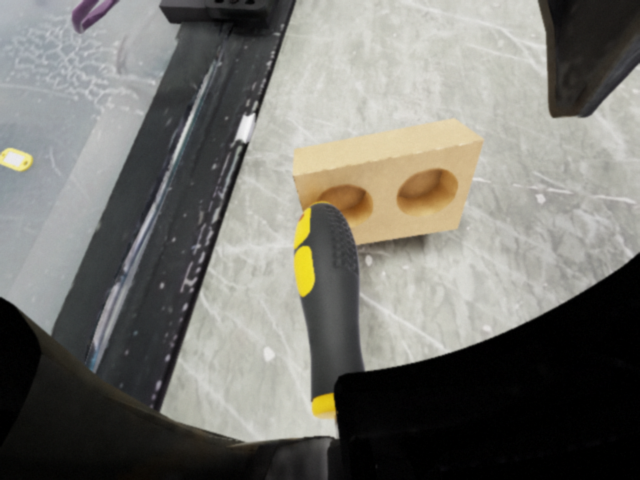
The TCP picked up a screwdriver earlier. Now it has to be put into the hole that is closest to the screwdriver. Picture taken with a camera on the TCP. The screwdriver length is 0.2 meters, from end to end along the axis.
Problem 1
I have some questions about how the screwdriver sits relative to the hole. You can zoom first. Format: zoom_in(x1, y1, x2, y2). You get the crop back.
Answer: zoom_in(180, 110, 460, 390)
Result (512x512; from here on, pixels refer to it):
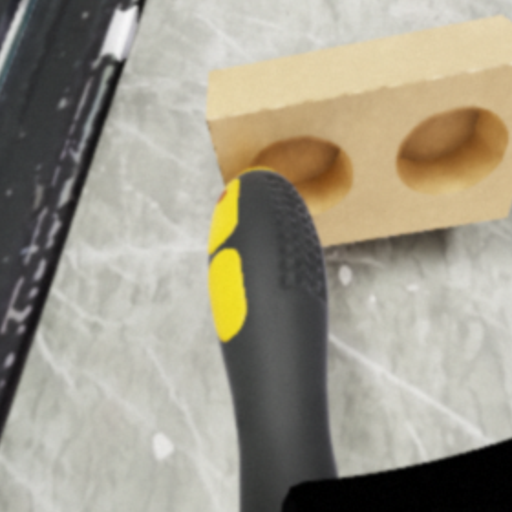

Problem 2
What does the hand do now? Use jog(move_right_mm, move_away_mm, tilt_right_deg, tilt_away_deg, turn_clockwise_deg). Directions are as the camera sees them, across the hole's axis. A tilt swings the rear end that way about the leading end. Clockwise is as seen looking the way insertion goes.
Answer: jog(14.2, 2.5, 0, -2, 0)

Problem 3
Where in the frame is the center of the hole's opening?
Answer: [299, 180]

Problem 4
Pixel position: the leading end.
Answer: [257, 186]

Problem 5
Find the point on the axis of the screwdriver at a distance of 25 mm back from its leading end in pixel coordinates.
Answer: [263, 239]

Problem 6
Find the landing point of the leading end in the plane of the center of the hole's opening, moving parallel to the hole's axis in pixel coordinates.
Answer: [257, 180]

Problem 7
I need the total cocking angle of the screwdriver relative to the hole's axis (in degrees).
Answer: 2
